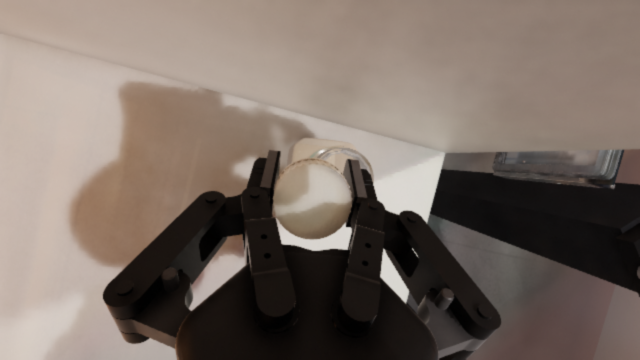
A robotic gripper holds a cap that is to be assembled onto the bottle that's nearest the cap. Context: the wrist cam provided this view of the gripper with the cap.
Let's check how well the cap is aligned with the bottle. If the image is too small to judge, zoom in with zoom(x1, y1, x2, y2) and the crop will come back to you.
zoom(180, 90, 390, 300)
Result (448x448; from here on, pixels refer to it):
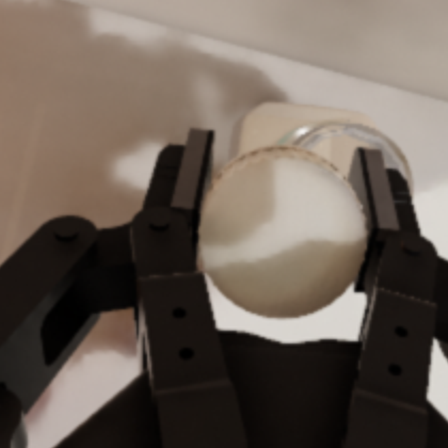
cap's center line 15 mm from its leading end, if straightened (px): (286, 229)
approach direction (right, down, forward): [-0.13, -0.08, 0.99]
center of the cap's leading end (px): (280, 222)
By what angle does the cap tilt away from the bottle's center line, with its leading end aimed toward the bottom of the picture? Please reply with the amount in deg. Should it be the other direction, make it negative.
-6
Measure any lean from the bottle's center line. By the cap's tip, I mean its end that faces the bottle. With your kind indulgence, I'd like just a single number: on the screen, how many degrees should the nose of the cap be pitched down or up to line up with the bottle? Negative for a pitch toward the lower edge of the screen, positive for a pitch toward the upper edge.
-6°
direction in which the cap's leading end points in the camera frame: [-0.07, -0.18, 0.98]
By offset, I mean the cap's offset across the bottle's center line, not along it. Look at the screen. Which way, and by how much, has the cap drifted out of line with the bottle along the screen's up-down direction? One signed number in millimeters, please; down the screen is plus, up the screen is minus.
+7.1 mm
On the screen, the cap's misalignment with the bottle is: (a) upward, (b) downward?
(b) downward
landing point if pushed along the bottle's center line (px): (275, 216)
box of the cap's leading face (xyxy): [201, 145, 357, 296]
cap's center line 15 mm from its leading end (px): (283, 236)
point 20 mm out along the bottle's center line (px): (364, 196)
